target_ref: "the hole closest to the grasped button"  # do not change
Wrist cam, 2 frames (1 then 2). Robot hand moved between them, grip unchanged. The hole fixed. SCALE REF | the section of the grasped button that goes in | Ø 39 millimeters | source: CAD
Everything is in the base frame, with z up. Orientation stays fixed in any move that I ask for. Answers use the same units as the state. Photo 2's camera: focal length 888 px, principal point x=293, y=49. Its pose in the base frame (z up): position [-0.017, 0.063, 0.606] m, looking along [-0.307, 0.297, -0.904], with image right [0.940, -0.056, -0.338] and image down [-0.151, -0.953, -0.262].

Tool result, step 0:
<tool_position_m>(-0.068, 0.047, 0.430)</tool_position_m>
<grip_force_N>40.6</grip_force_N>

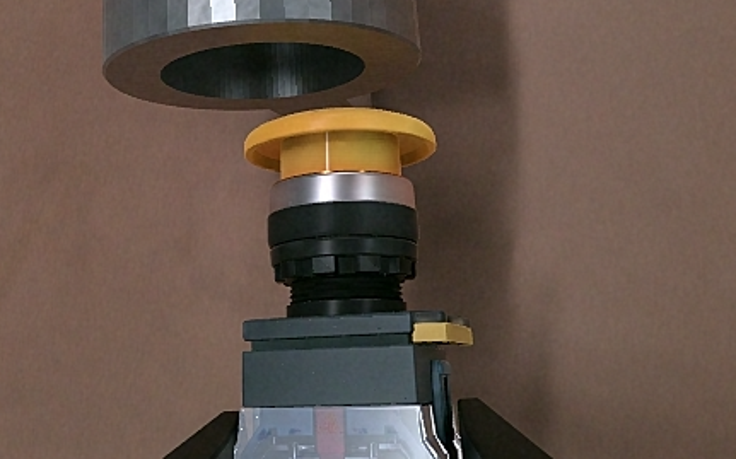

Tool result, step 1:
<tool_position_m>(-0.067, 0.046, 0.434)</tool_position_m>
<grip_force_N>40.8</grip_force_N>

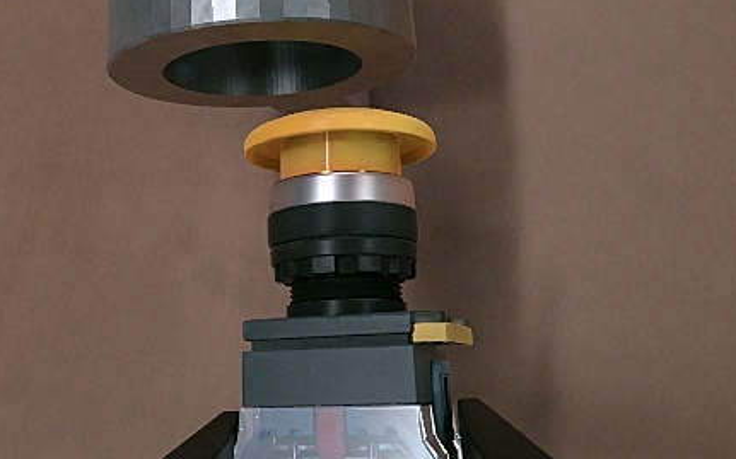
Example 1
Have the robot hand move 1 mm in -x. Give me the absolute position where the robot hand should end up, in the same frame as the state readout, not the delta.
(-0.068, 0.046, 0.434)
